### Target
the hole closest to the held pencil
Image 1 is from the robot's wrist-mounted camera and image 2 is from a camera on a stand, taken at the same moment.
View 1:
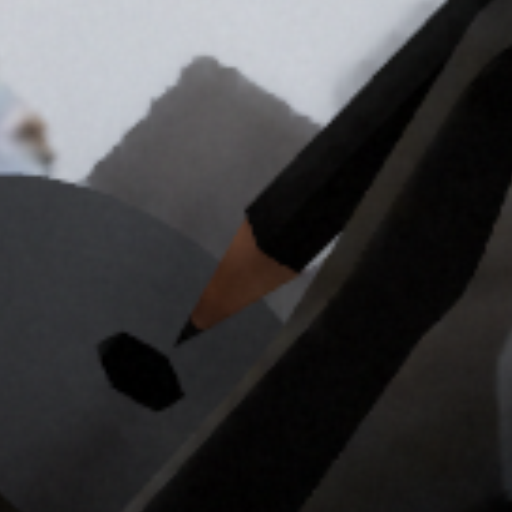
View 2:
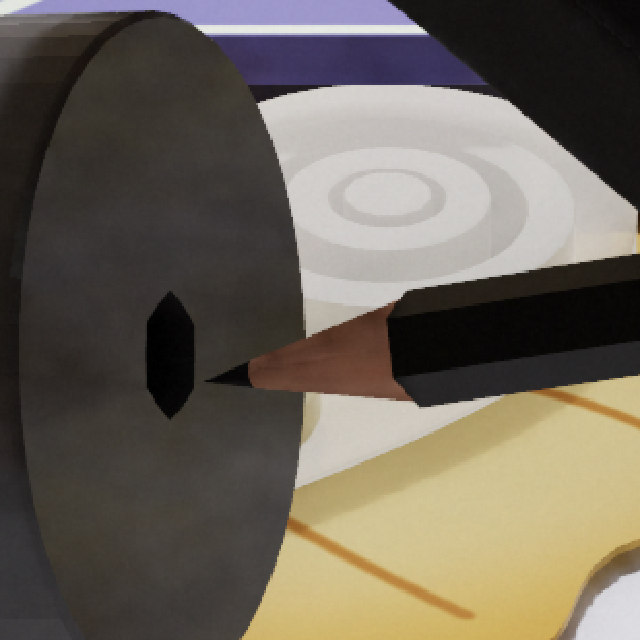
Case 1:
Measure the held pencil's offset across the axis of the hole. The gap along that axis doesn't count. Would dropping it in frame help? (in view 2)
No
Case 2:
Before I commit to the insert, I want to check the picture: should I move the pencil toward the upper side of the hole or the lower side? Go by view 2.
Move it toward the upper side in the picture.
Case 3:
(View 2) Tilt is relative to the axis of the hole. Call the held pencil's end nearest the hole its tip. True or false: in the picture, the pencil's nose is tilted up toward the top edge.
False
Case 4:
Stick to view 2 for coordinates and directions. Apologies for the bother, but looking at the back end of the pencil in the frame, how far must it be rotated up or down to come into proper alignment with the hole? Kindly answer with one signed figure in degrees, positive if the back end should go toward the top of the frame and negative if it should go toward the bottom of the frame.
-8°
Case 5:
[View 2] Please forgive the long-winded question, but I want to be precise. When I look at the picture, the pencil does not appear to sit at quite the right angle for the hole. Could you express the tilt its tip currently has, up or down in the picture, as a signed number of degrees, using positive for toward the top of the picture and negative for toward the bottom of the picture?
-8°
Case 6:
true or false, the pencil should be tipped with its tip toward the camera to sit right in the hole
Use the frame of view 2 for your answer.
true
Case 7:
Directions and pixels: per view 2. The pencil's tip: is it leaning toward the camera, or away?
away
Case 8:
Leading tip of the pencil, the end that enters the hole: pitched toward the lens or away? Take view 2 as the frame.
Away
